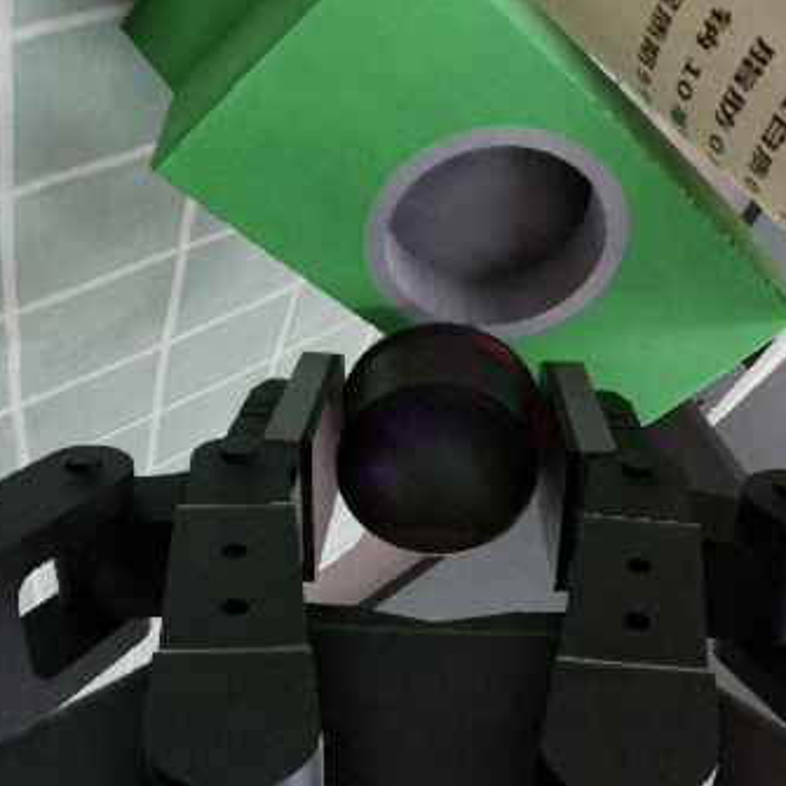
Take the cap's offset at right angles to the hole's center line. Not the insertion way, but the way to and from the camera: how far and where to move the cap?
25 mm closer to the camera
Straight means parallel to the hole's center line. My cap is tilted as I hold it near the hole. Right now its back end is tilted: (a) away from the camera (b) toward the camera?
b
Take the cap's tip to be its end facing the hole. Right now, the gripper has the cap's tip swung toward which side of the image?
Right
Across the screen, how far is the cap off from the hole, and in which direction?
13 mm to the left
